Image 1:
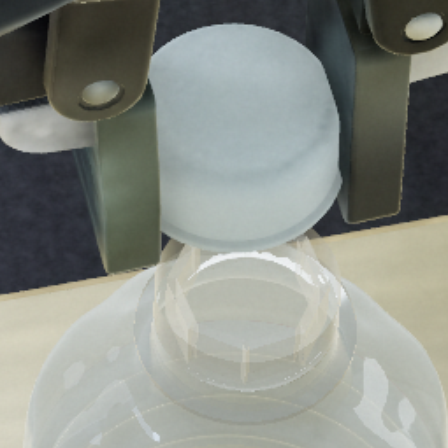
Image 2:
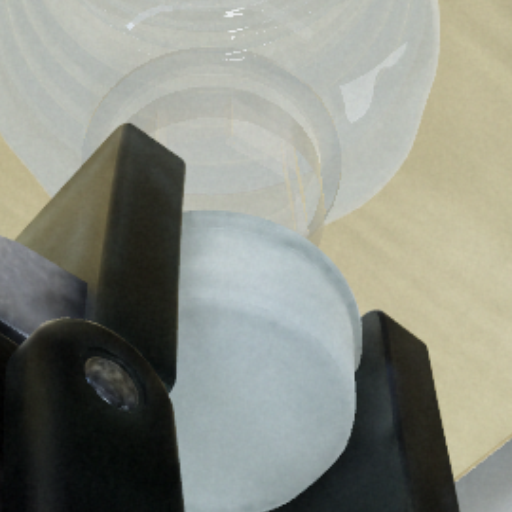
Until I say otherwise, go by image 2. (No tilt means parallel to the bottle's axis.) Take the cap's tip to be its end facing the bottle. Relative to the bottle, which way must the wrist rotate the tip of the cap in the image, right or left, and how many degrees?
Left, 1.8 degrees

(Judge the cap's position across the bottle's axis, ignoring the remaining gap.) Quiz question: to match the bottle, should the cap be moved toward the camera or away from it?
Away from it
